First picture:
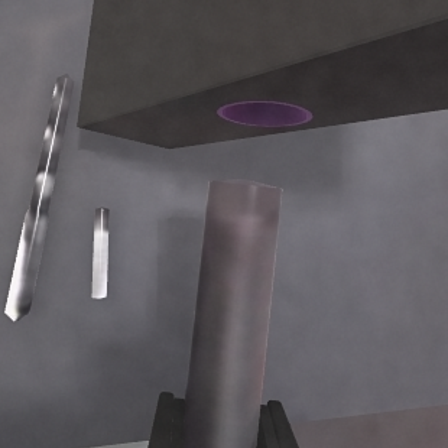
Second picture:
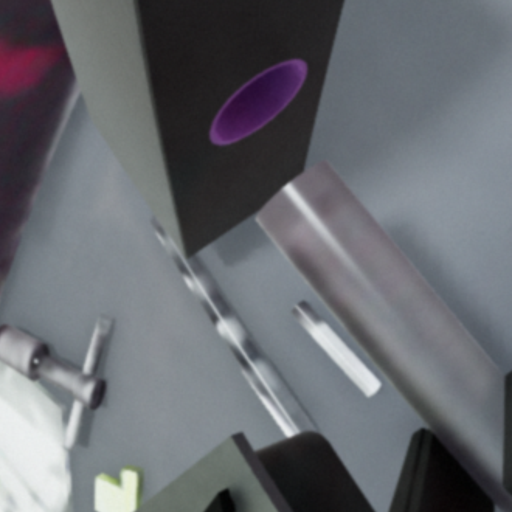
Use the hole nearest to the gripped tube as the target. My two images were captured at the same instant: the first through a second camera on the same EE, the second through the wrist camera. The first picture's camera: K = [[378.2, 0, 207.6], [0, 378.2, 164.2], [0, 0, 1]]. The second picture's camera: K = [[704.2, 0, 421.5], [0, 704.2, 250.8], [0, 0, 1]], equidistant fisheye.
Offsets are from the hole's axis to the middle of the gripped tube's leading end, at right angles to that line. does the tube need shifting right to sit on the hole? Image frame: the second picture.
yes
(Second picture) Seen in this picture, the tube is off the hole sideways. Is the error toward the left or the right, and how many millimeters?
Toward the left, 6.3 mm
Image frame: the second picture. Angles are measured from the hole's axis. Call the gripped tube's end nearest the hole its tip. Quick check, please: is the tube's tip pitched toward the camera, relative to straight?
Yes
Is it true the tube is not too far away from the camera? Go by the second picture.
Yes
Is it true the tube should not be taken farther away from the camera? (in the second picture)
No
